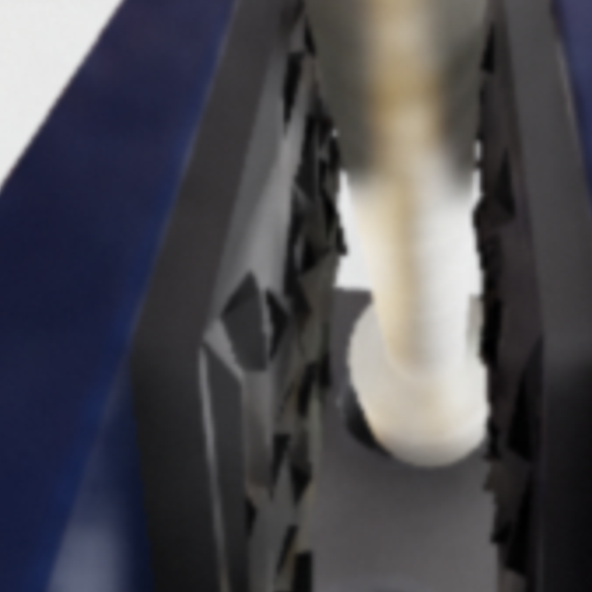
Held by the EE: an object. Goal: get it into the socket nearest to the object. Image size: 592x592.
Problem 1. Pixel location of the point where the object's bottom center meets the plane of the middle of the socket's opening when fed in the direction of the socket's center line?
[432, 424]
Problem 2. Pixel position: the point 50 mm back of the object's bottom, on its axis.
[418, 333]
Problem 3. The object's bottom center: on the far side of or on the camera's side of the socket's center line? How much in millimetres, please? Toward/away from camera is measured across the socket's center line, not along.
Camera's side, 4.6 mm
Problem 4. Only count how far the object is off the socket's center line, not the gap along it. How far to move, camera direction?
4.6 mm away from the camera.
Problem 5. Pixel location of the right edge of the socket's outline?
[474, 389]
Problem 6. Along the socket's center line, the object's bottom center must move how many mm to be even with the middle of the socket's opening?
5.8 mm
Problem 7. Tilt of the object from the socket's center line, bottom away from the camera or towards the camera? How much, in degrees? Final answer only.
Away, 22°
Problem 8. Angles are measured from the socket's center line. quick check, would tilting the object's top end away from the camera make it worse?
no
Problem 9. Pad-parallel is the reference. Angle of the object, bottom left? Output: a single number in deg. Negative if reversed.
-1
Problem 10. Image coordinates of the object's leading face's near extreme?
[437, 467]
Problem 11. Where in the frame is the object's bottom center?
[430, 402]
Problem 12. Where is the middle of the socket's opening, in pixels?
[406, 396]
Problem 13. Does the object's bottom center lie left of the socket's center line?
No
